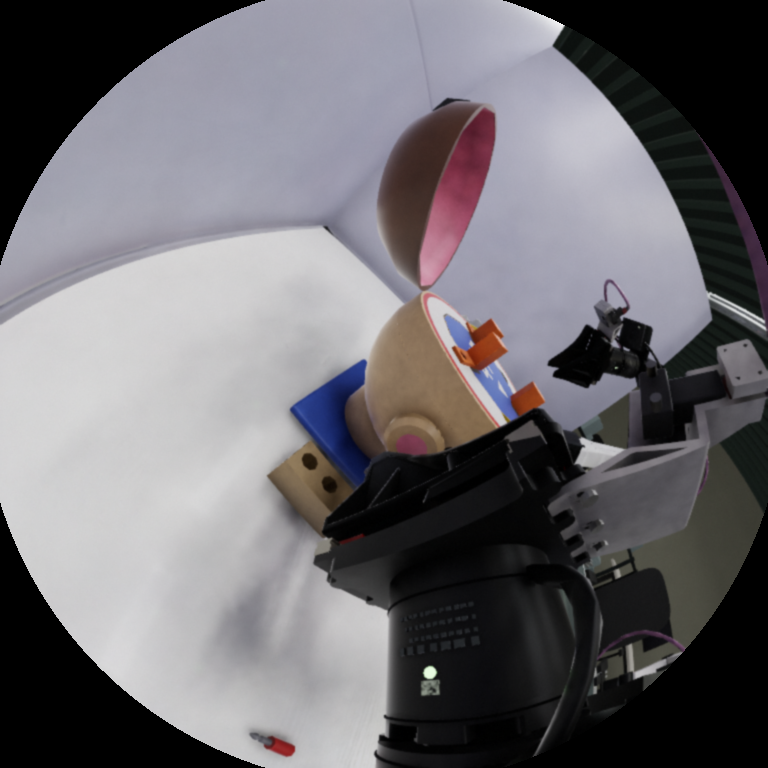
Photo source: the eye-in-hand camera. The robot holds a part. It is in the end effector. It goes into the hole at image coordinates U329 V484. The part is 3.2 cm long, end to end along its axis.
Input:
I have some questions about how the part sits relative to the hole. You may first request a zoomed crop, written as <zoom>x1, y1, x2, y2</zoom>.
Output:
<zoom>300, 420, 400, 520</zoom>
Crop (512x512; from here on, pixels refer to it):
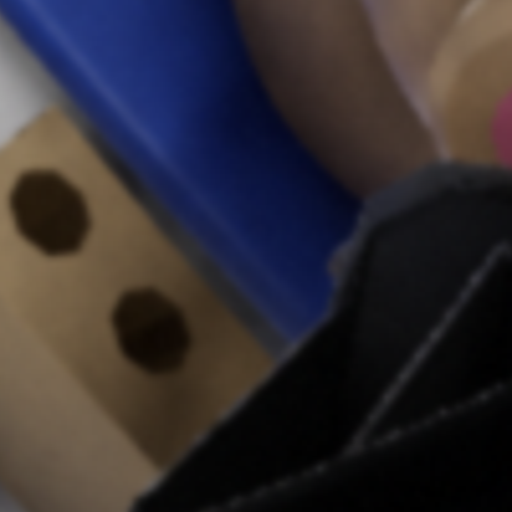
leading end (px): (333, 267)
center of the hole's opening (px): (151, 330)
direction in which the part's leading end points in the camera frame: [-0.71, 0.35, 0.61]
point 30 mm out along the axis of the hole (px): (279, 261)
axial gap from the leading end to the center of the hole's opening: 25.0 mm
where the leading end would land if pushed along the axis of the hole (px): (227, 323)
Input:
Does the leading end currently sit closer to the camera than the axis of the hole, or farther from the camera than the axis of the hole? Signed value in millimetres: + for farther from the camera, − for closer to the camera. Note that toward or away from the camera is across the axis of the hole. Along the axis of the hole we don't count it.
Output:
+13.9
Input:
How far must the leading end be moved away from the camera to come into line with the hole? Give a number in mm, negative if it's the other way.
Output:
-13.9
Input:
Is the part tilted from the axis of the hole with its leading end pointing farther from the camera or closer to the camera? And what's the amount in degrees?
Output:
farther, 5.8 degrees
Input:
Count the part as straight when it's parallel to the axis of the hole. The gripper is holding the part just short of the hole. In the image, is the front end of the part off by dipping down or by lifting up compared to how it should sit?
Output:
up
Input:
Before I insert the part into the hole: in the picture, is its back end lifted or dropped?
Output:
Dropped
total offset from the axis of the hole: 14.5 mm
